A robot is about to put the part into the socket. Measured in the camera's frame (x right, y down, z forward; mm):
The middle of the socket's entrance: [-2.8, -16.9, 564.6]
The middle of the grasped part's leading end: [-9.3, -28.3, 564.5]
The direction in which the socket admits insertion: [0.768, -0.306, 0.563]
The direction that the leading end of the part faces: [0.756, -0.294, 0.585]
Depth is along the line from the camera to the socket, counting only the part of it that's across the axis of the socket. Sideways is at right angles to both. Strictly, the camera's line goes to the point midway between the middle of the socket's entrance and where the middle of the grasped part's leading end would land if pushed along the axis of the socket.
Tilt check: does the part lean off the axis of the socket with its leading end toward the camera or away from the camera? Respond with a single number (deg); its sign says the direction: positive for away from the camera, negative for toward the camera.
2
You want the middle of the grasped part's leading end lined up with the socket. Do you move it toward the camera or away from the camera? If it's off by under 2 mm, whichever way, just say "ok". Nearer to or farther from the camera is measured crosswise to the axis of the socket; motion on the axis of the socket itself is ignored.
ok
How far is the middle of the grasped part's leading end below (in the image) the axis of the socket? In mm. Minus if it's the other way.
-13
